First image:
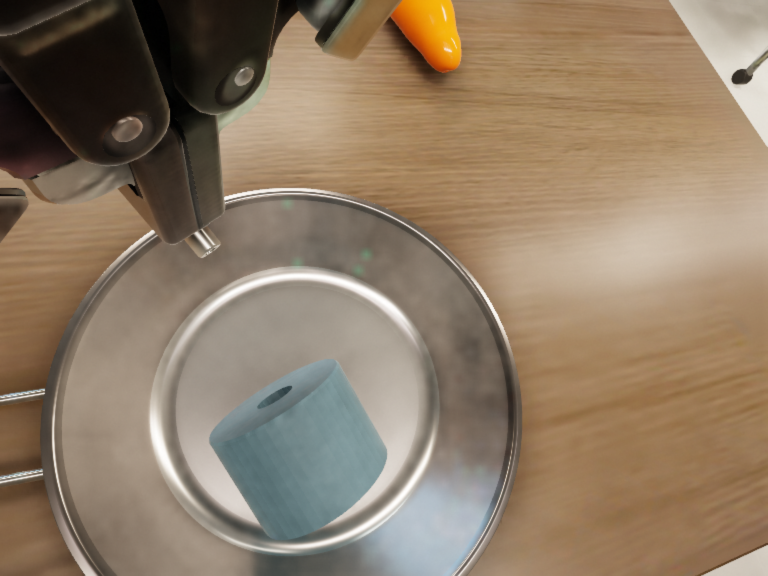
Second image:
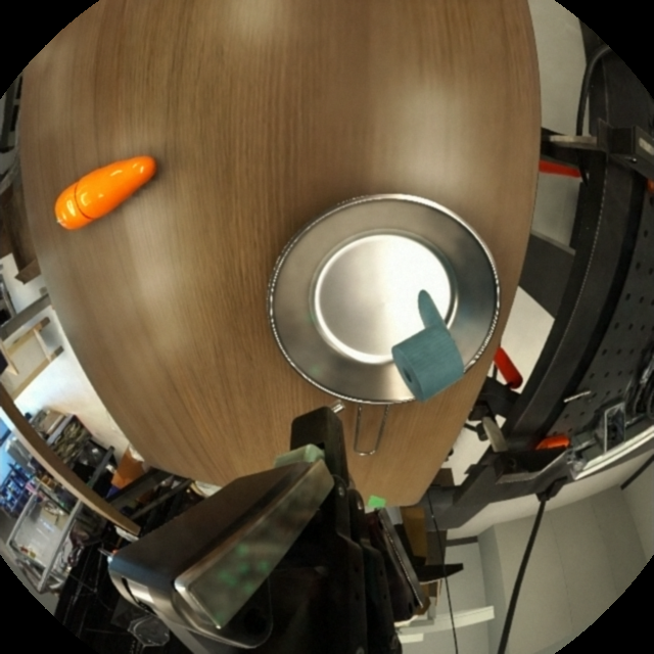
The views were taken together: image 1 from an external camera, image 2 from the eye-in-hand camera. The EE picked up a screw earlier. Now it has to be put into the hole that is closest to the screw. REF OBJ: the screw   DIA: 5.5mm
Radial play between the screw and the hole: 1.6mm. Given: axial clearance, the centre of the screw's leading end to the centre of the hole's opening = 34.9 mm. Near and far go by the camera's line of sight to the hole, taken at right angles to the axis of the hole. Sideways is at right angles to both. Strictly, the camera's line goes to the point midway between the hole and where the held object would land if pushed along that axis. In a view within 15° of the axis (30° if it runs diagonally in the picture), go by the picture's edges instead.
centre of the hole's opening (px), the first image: (274, 396)
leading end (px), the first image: (211, 251)
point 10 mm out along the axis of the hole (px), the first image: (252, 358)
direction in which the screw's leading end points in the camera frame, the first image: [0.59, 0.79, 0.17]
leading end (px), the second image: (342, 403)
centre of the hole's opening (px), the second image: (407, 374)
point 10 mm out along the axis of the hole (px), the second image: (389, 384)
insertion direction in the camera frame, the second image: [0.89, -0.46, 0.04]
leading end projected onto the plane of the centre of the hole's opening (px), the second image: (405, 369)
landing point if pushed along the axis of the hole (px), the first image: (290, 387)
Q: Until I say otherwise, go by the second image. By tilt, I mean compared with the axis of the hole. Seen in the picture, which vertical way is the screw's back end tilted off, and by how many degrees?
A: Down, 5°
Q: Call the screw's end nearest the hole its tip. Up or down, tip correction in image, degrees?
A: Down 5°
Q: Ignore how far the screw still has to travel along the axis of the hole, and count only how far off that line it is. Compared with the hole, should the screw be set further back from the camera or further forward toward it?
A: Further back
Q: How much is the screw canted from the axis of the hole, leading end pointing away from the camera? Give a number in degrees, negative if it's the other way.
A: -8
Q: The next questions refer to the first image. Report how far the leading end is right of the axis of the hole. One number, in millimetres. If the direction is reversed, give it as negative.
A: 4.0
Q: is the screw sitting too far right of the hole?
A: yes
